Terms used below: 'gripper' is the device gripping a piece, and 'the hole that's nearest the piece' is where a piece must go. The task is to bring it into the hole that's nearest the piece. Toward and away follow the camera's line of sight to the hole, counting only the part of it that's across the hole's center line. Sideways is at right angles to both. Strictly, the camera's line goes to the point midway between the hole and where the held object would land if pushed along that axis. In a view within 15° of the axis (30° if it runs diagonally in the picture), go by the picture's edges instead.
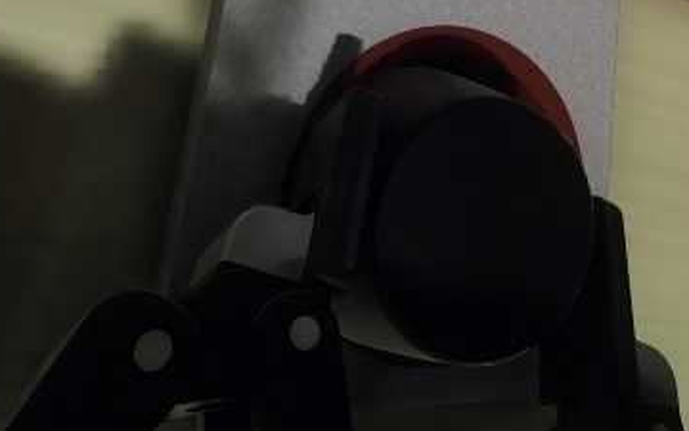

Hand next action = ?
Shift the piece 5 mm toward the top of the picture and 10 mm to the far side. Then push it straight in.
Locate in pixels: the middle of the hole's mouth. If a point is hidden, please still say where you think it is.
[451, 189]
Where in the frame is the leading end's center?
[413, 201]
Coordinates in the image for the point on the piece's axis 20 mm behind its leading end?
[450, 213]
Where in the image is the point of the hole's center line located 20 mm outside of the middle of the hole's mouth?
[492, 199]
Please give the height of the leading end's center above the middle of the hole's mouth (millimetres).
2
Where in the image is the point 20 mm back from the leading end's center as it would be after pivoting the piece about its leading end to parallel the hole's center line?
[451, 213]
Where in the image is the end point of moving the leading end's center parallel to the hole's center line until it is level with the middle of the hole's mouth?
[409, 200]
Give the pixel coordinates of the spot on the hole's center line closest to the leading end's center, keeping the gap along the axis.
[454, 190]
